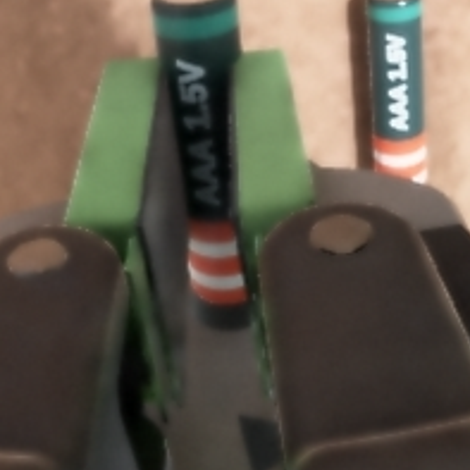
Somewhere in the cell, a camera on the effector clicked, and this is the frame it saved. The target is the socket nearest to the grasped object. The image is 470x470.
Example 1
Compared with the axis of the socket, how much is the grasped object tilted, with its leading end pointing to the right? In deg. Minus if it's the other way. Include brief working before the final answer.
Leading end at [230, 287]
30 mm back along its center line: [205, 101]
If it were straight, that would be at [205, 102]
The difference has a component of 0.2 px to the right
At about 8.1 px/mm, that's 0.2 / 8.1 = 0.0 mm
Its back end leans asin(0.0 / 30) = 0° that way
=> 0
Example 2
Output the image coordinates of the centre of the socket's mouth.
[232, 302]
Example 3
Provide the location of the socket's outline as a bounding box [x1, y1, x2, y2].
[189, 275, 276, 331]
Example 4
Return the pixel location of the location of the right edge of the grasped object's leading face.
[266, 283]
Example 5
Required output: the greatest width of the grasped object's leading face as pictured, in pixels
72
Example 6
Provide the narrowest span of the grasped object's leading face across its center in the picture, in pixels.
44
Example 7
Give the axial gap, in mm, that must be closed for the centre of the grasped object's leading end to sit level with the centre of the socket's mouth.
4.4 mm
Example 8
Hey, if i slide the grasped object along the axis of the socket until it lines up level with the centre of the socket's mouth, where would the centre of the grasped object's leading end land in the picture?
[233, 310]
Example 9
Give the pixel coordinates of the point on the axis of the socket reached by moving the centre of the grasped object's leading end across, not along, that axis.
[229, 279]
